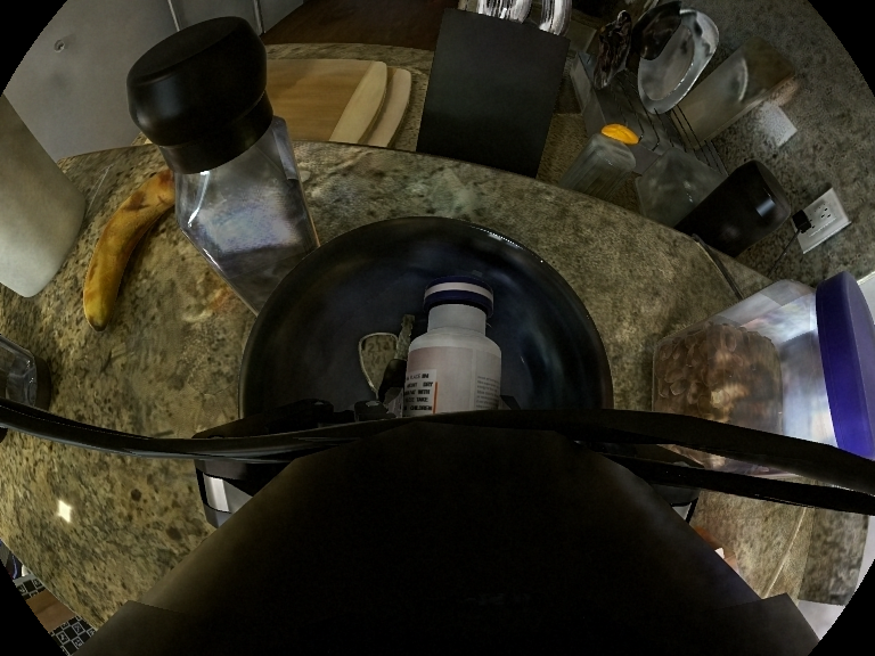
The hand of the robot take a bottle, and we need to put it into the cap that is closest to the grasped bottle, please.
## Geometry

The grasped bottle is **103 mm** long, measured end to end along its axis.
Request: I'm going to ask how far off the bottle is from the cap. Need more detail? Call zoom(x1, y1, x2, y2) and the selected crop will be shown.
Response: zoom(370, 260, 560, 450)
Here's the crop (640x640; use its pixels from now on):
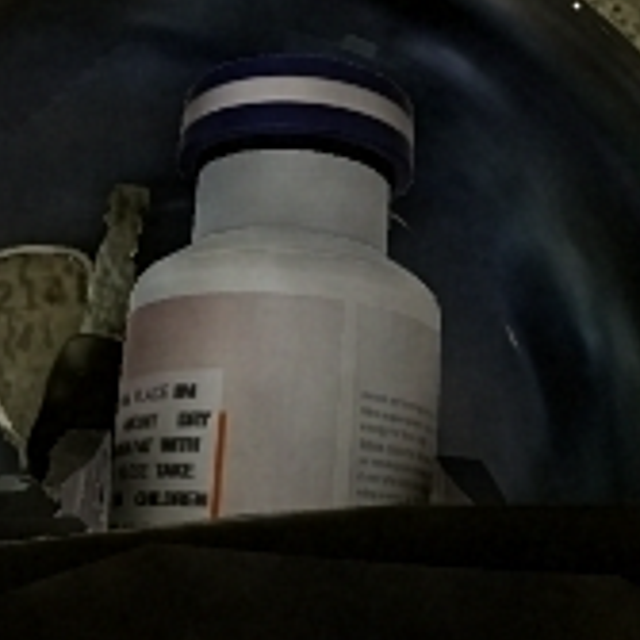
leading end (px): (293, 187)
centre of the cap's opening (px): (295, 176)
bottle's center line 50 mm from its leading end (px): (272, 490)
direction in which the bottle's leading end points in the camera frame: [0.08, -0.94, 0.32]
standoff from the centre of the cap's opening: 2.6 mm
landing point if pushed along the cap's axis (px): (294, 172)
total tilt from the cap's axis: 0.4°
